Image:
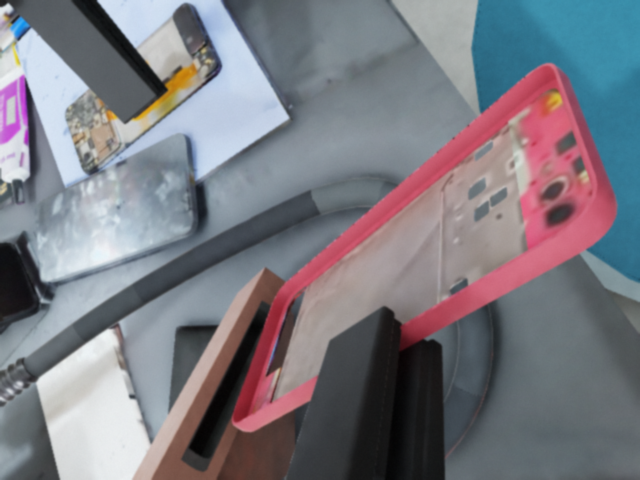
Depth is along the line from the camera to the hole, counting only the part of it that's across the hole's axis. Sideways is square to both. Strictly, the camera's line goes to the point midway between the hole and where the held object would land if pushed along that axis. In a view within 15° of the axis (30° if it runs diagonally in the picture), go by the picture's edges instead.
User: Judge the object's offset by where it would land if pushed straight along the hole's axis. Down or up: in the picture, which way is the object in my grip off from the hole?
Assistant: up

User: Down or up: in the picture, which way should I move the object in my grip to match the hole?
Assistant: down

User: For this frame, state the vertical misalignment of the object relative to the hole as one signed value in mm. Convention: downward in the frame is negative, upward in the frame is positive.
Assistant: +1 mm

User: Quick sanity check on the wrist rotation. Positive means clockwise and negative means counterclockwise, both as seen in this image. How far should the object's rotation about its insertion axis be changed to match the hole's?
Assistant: 5°

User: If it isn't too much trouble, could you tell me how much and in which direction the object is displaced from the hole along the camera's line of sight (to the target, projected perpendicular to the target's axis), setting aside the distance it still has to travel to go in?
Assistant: 4 mm away from the camera

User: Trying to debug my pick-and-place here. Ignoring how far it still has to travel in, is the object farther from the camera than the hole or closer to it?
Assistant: Farther
